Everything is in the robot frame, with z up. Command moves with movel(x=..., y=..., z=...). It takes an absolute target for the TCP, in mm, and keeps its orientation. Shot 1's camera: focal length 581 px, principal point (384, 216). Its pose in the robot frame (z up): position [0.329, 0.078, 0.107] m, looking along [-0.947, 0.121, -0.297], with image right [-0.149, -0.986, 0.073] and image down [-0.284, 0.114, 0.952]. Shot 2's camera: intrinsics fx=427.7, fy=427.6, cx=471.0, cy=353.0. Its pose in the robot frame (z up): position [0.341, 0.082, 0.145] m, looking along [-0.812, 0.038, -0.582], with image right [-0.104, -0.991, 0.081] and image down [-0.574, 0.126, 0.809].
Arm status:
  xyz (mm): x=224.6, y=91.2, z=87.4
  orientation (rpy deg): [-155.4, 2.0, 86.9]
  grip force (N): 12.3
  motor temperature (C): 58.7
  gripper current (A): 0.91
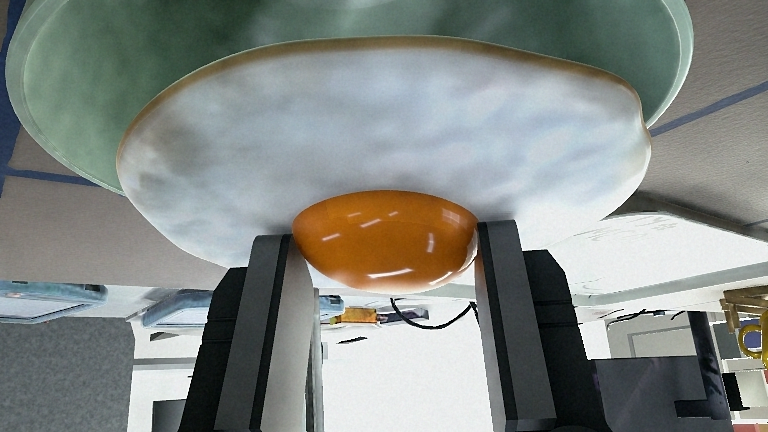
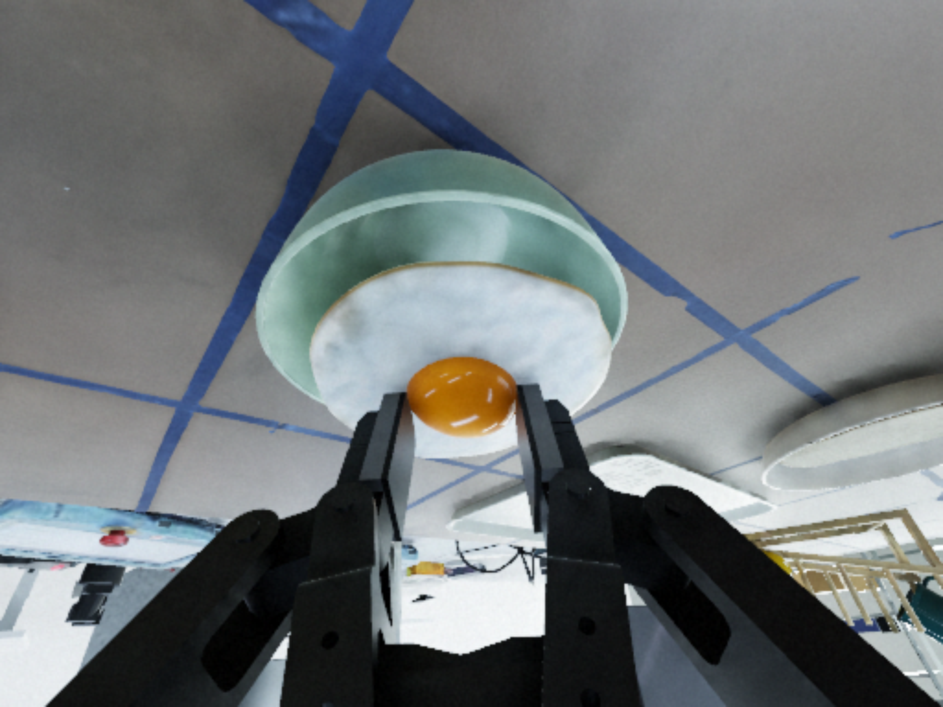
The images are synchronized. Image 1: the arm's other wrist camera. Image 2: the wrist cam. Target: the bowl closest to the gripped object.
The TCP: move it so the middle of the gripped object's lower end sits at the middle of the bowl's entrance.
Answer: movel(x=225.4, y=95.9, z=76.3)
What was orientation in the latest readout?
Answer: [-155.4, 2.0, 86.9]
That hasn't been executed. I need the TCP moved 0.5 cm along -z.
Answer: movel(x=224.6, y=91.2, z=82.4)
